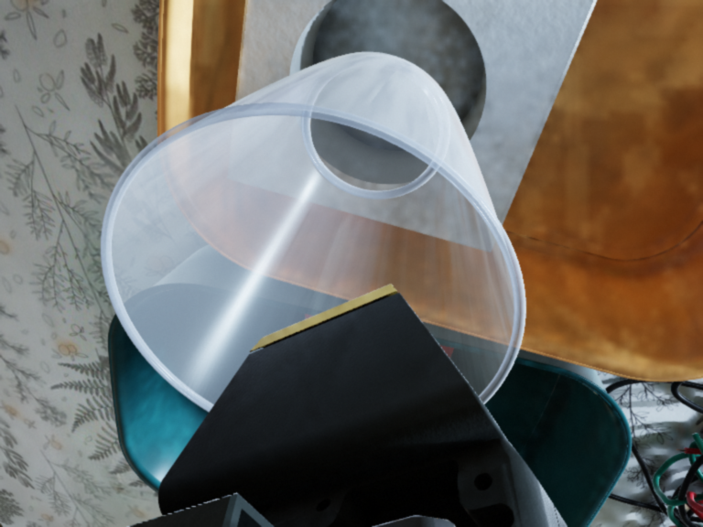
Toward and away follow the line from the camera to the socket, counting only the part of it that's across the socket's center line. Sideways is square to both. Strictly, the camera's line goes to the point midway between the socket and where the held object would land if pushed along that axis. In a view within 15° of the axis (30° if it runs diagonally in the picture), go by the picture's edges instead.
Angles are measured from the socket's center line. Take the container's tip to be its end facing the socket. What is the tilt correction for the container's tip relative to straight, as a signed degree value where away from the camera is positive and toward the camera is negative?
+3°
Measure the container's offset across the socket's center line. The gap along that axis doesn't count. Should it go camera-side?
Yes.
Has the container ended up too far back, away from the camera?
Yes
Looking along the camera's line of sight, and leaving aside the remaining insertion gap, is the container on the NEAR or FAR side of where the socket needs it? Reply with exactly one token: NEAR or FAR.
FAR
